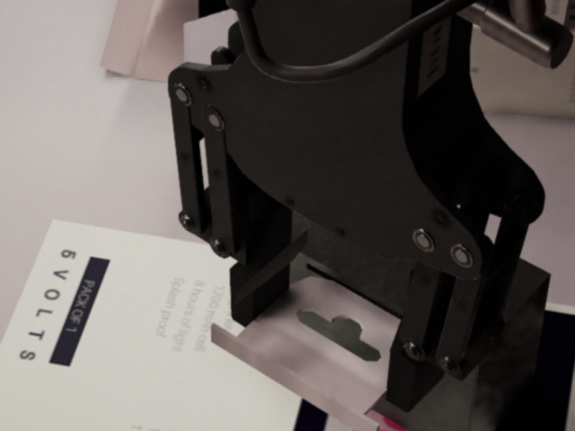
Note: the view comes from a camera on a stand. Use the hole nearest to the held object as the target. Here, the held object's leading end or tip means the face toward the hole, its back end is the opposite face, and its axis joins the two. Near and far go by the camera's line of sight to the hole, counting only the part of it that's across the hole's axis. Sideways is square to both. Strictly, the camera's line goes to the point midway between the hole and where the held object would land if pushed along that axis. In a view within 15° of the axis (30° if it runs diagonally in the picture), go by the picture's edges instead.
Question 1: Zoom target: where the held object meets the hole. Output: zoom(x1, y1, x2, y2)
zoom(230, 161, 500, 431)
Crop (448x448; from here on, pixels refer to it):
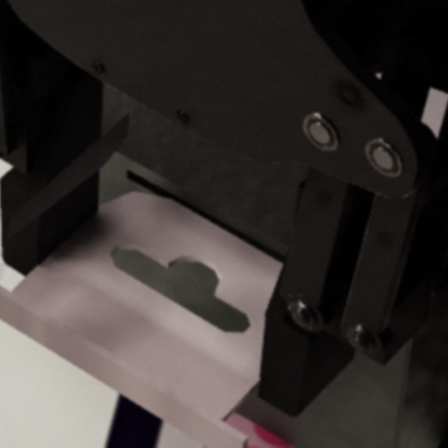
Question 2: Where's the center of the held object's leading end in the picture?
x=233, y=237
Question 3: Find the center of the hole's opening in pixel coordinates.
x=231, y=231
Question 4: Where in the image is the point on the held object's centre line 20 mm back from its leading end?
x=155, y=315
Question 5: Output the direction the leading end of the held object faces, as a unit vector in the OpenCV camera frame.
[0.61, -0.57, 0.55]
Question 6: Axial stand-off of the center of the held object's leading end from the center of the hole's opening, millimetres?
0.6 mm
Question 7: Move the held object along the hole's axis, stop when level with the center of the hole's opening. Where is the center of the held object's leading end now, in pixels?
x=235, y=235
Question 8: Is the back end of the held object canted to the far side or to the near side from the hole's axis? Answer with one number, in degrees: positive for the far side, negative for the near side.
2
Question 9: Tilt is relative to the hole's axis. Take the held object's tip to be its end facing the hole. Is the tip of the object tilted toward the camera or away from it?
toward
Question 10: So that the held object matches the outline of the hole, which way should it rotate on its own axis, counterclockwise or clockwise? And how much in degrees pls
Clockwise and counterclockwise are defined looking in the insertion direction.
1 degree counterclockwise
